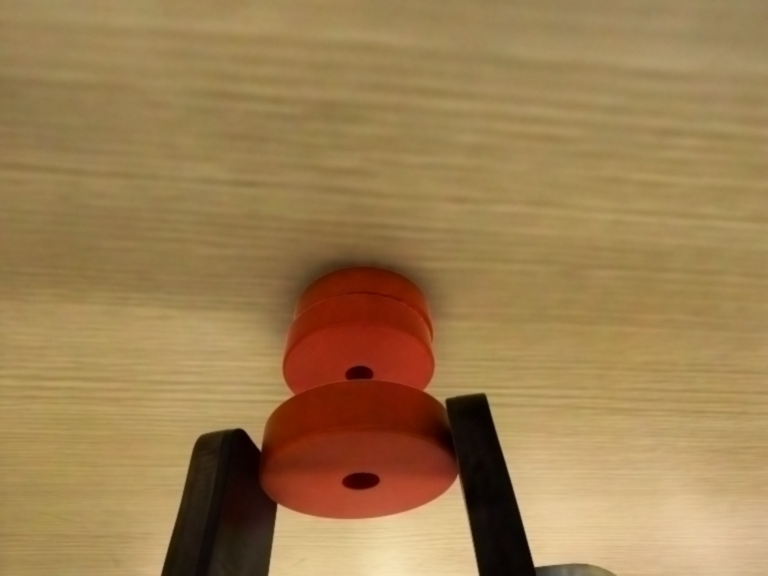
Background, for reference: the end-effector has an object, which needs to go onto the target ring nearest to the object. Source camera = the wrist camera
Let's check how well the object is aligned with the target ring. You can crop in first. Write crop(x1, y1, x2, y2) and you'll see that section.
crop(100, 190, 440, 530)
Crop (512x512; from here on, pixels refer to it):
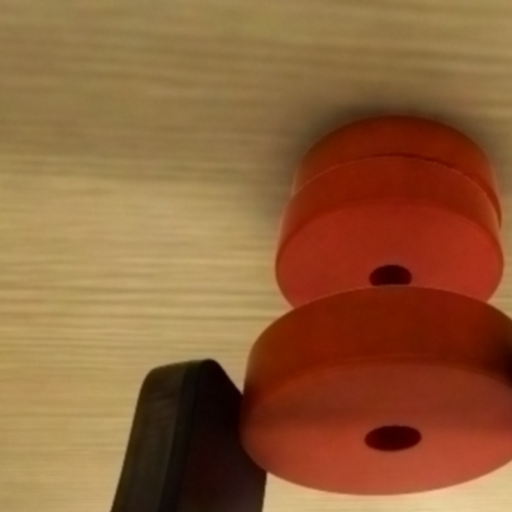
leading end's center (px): (390, 364)
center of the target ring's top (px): (390, 278)
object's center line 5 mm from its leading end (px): (391, 401)
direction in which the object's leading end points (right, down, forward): [-0.06, -0.69, 0.72]
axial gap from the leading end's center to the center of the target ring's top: 20.6 mm
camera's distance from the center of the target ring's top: 11.6 cm

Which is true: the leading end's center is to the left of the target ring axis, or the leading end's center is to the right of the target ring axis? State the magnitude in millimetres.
0.3 mm left

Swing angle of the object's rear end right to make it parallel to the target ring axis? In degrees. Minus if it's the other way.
-1

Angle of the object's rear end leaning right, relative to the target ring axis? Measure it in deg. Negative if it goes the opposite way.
1

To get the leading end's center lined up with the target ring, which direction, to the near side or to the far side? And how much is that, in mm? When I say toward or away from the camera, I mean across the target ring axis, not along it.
9.3 mm to the far side

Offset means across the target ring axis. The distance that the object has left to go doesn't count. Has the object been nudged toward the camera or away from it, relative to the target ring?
Toward it
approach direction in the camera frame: [-0.05, -0.68, 0.73]
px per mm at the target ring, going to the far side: 3.8

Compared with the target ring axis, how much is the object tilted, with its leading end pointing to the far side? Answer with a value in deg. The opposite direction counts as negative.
0

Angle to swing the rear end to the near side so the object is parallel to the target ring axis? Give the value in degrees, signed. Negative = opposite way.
0
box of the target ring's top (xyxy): [275, 201, 505, 340]
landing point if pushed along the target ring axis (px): (388, 241)
